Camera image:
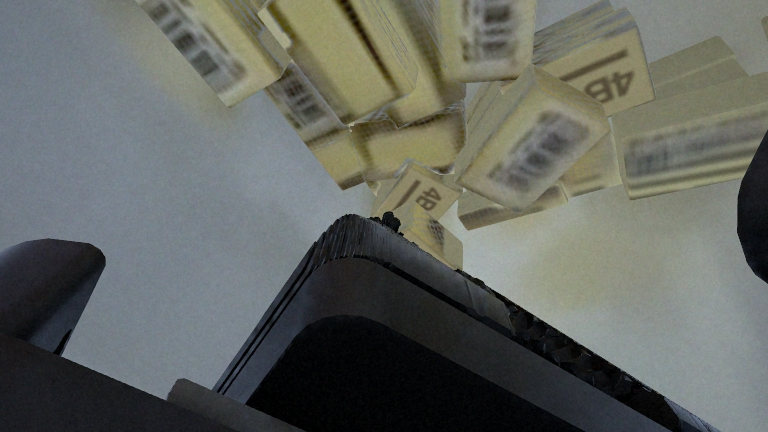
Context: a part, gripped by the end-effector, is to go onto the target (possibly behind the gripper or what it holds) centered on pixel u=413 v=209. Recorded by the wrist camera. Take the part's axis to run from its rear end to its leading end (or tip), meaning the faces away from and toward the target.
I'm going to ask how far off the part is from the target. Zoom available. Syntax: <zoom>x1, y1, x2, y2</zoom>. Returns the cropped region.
<zoom>290, 90, 500, 300</zoom>
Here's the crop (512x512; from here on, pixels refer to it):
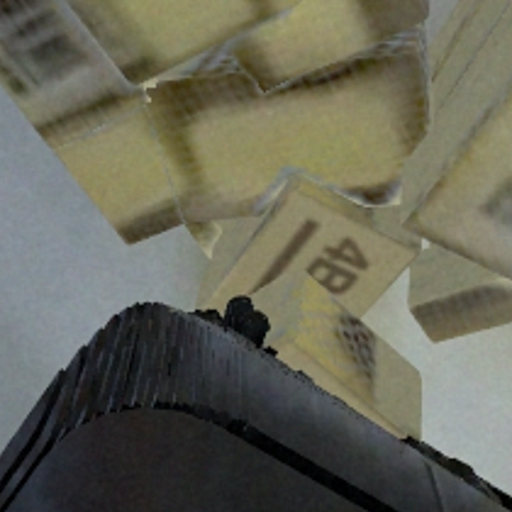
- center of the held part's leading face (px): [257, 378]
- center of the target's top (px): [300, 290]
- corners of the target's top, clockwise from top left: [291, 185], [426, 252], [309, 379], [188, 324]
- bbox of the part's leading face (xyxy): [99, 260, 425, 473]
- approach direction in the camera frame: [0.14, -0.70, 0.70]
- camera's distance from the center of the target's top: 13.9 cm
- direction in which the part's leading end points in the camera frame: [0.13, -0.70, 0.71]
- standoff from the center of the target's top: 16 mm
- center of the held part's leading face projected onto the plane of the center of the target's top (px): [272, 285]
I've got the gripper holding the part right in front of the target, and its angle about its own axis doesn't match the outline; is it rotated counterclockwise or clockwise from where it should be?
It's rotated 18° clockwise from where it should be.
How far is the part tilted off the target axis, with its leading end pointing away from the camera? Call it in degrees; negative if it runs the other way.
0
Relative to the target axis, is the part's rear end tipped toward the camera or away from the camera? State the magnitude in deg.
0°
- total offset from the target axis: 4 mm
